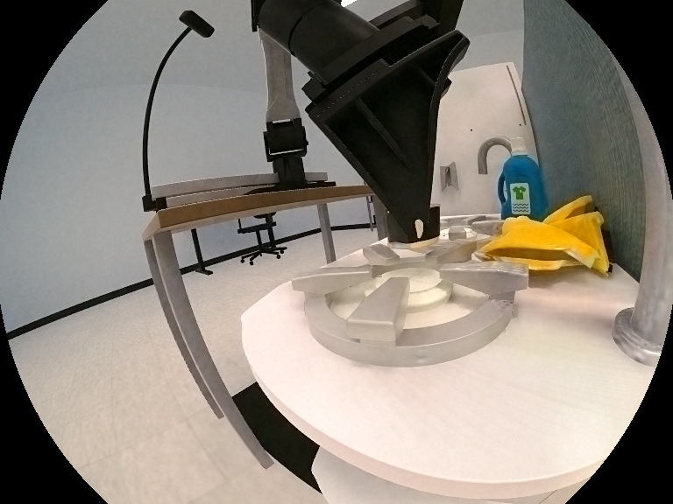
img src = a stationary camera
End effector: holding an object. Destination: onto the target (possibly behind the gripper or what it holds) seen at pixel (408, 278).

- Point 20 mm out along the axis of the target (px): [405, 246]
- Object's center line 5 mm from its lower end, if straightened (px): [412, 236]
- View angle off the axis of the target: 70°
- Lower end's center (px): [413, 244]
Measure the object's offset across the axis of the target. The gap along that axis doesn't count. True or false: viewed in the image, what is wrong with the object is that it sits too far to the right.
True
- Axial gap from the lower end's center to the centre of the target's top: 19 mm
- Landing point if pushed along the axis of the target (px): [415, 273]
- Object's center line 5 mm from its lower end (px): [412, 236]
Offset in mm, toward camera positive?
-9 mm
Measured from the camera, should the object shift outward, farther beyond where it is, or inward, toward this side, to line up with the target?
Inward
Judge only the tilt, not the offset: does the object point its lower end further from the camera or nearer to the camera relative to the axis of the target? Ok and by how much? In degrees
Nearer, 1°
